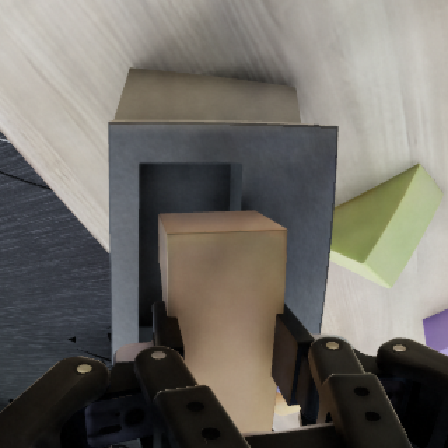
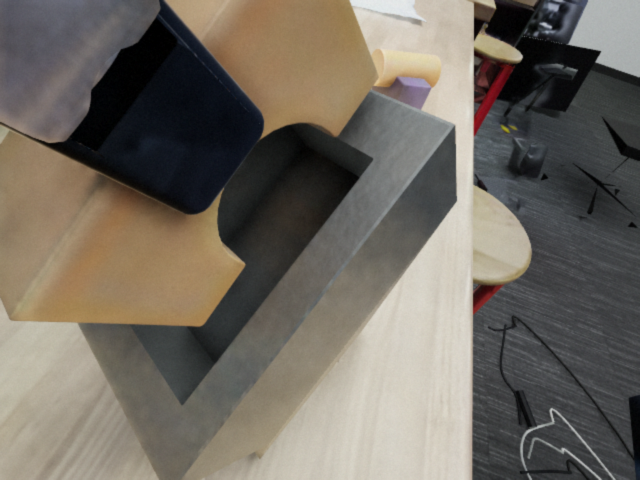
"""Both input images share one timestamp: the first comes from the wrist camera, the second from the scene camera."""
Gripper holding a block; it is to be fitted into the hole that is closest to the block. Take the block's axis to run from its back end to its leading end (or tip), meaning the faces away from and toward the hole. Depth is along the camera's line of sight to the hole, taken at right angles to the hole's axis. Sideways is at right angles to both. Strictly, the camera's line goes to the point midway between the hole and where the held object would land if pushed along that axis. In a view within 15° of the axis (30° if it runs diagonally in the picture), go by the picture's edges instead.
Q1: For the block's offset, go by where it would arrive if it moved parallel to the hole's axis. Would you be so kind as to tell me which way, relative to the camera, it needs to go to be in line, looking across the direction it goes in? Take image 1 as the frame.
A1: Toward the camera
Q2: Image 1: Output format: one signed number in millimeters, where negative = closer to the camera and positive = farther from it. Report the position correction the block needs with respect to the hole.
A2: -18.1
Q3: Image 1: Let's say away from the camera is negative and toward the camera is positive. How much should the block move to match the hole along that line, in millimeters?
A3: +18.1 mm
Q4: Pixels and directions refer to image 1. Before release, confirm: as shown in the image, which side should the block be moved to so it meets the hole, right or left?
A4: Left
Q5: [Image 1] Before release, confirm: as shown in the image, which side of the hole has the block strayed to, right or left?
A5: Right
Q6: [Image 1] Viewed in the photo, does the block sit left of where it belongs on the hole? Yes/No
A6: No
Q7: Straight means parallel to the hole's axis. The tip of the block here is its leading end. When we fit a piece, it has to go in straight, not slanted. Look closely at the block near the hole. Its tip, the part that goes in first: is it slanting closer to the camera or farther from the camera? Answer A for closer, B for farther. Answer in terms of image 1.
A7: B
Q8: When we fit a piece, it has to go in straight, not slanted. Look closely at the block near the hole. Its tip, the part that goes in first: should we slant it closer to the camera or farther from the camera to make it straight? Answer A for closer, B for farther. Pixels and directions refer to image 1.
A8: A
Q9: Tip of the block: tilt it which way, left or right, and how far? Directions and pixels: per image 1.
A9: 2° to the right
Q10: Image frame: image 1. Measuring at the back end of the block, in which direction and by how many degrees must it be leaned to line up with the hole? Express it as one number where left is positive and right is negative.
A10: +2°
